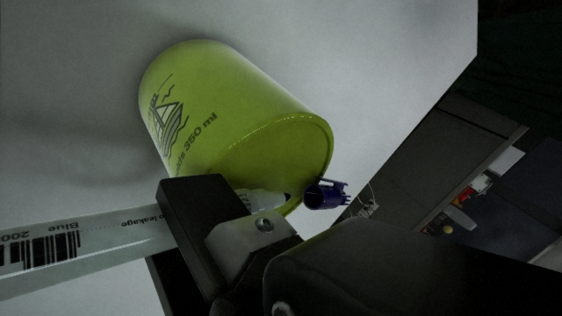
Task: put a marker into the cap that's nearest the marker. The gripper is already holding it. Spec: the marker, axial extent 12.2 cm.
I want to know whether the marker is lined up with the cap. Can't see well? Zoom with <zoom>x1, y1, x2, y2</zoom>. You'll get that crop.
<zoom>250, 140, 350, 240</zoom>
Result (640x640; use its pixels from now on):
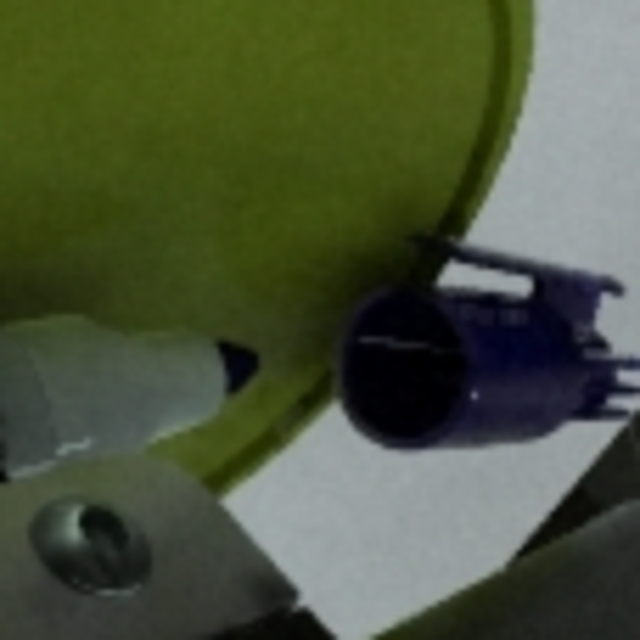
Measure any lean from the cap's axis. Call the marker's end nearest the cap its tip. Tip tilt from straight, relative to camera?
3° toward the camera.
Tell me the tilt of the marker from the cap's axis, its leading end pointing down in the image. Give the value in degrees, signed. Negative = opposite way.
-9
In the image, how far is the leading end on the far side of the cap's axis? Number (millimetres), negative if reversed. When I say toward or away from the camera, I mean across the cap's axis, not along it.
0
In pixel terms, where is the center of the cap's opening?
[400, 365]
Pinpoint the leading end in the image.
[254, 361]
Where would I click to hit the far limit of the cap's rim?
[340, 364]
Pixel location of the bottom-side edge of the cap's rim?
[400, 439]
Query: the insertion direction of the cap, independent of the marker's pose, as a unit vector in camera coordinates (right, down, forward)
[0.63, 0.14, 0.77]
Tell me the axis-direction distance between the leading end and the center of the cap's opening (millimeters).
23
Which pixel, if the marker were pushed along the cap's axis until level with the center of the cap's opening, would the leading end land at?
[403, 364]
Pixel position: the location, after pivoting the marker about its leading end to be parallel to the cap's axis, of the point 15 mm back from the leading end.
[129, 358]
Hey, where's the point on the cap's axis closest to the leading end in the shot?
[250, 361]
